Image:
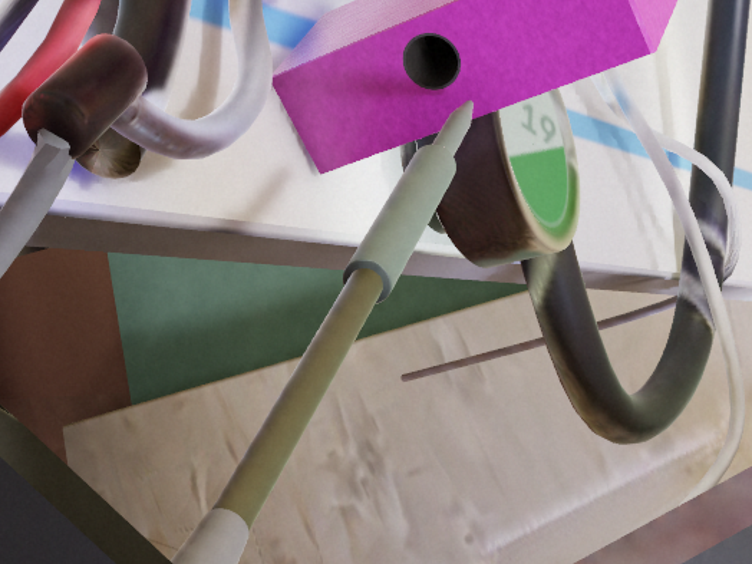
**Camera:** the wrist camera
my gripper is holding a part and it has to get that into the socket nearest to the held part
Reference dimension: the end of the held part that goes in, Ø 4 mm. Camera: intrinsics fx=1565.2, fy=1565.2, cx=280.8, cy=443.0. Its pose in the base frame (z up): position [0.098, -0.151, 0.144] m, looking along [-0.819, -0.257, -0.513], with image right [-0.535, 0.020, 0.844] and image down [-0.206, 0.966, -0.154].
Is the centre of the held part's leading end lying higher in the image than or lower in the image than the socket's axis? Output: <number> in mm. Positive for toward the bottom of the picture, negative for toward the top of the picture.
+3.9
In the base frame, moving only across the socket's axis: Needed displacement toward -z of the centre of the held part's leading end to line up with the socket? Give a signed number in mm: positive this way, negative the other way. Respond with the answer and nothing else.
+6.4
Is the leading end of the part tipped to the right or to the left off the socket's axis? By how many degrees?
2.1° left
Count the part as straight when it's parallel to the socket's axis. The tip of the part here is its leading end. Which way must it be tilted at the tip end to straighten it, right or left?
right
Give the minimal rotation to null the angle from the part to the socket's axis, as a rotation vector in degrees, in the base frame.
[-2, 2, 2]
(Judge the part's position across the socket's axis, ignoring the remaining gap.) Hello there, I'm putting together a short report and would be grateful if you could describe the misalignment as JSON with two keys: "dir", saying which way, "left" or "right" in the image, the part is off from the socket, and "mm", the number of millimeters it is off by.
{"dir": "right", "mm": 9.0}
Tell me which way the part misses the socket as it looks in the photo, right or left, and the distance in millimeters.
Right, 9.0 millimeters
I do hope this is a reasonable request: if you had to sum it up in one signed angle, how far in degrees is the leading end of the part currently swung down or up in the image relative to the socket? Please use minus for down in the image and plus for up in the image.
-3.1°
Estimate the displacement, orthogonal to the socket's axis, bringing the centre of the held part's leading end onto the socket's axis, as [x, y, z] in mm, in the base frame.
[5.5, -5.0, -6.4]
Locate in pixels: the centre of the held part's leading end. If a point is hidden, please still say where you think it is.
(469, 103)
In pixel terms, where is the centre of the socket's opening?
(431, 61)
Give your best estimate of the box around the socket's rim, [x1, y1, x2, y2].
[405, 35, 457, 86]
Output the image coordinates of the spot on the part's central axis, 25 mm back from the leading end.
(437, 159)
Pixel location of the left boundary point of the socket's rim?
(405, 57)
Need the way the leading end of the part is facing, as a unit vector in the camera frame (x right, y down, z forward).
[0.31, -0.54, 0.78]
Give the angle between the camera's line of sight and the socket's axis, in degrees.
27.9
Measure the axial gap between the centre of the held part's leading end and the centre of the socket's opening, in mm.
6.3
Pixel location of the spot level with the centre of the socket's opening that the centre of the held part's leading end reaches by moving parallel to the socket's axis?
(478, 89)
